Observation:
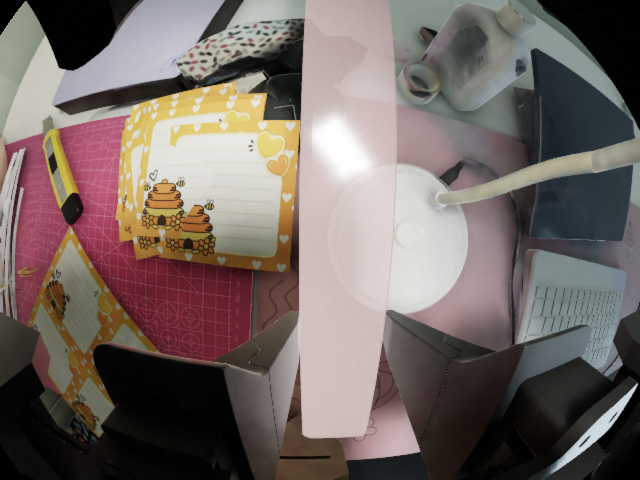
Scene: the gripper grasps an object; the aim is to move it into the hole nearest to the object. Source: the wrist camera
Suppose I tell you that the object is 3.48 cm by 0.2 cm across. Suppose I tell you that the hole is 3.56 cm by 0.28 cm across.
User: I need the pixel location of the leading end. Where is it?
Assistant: (334, 436)
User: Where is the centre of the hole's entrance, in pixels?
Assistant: (301, 457)
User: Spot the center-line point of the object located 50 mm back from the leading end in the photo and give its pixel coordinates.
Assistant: (339, 372)
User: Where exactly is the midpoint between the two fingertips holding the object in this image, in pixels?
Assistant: (336, 323)
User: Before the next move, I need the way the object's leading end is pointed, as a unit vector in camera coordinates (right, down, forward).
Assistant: [-0.02, 0.98, 0.19]
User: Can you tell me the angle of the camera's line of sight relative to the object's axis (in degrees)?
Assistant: 36°
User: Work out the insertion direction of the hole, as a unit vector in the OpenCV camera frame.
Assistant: [-0.01, 1.00, -0.01]
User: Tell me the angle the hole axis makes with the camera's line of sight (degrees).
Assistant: 43°
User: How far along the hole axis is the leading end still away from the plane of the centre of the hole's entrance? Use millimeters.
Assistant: 26.4 mm
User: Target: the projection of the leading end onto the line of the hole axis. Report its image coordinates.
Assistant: (300, 428)
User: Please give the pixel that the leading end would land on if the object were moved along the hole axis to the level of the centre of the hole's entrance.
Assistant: (332, 465)
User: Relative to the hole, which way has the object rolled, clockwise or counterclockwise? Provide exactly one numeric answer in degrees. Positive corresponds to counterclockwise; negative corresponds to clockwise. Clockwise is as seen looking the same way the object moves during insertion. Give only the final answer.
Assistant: -2
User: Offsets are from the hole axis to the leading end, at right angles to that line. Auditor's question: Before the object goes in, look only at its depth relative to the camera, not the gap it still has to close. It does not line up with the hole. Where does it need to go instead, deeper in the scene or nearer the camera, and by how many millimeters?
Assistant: Deeper in the scene, 6.8 mm
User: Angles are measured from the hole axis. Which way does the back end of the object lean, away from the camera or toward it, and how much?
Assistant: Toward the camera, 12 degrees.
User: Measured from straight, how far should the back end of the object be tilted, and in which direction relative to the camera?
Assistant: 12°, away from the camera
